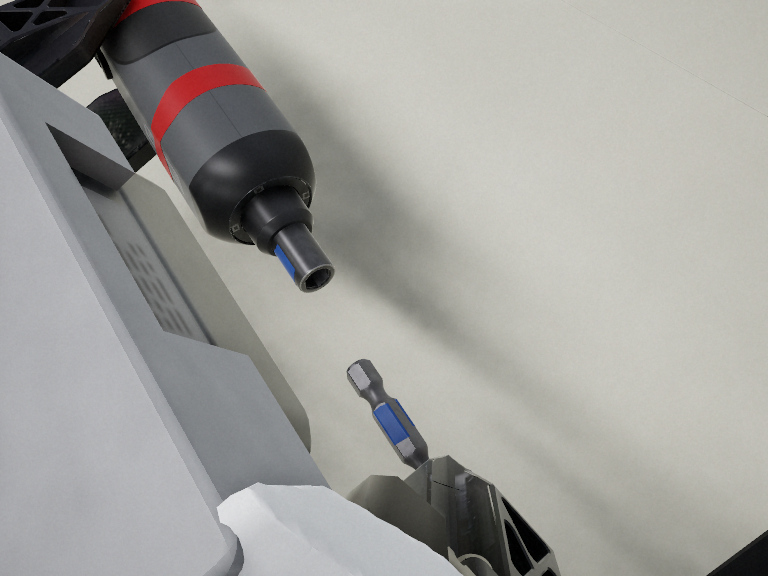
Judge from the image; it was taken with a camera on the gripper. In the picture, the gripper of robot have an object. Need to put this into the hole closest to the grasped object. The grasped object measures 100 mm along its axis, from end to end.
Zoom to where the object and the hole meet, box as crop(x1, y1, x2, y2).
crop(210, 230, 470, 490)
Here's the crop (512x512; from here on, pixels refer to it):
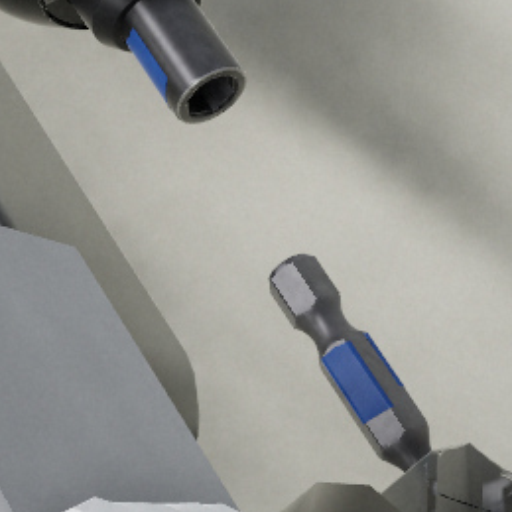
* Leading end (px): (287, 267)
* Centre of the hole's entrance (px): (212, 96)
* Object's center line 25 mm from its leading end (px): (400, 436)
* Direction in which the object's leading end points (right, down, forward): [-0.53, -0.73, 0.43]
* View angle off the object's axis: 68°
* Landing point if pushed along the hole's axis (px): (196, 131)
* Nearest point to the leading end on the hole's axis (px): (306, 233)
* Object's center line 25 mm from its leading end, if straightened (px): (400, 435)
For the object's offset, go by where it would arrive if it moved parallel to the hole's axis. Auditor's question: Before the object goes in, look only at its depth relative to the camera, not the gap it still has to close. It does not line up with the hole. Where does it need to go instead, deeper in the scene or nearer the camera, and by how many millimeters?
Nearer the camera, 5.1 mm
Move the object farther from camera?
No
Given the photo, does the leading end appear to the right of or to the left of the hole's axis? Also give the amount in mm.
Left, 4.1 mm
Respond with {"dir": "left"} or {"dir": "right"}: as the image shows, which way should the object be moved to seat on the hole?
{"dir": "right"}
